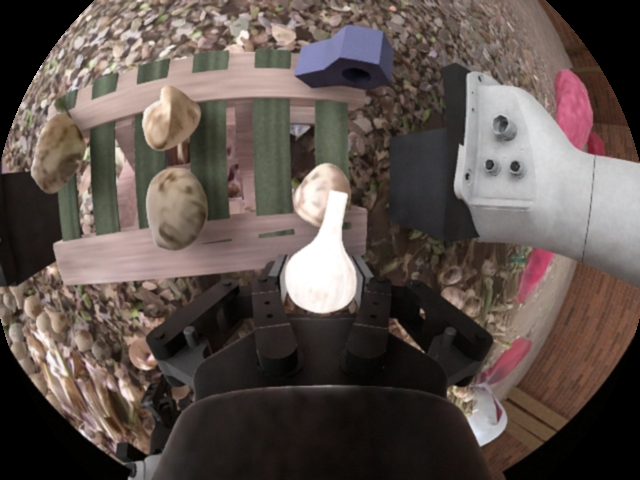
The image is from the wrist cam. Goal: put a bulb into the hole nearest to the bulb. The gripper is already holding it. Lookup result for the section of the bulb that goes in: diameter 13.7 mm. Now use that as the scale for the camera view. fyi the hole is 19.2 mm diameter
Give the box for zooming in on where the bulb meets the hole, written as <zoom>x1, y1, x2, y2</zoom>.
<zoom>220, 0, 510, 290</zoom>
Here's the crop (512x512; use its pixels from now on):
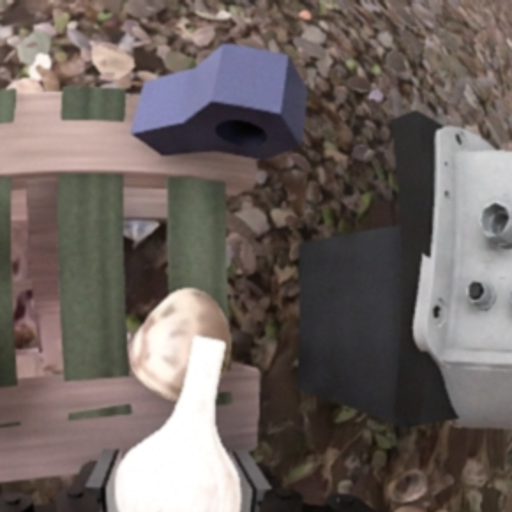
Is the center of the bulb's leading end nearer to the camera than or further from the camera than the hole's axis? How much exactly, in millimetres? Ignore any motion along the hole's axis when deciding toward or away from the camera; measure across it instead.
0.1 mm nearer
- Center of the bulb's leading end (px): [210, 338]
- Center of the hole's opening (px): [241, 133]
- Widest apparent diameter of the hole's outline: 53 px
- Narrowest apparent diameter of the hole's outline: 24 px
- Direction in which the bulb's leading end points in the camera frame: [0.19, -0.96, -0.22]
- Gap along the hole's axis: 78.5 mm
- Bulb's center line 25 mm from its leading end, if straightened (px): [196, 409]
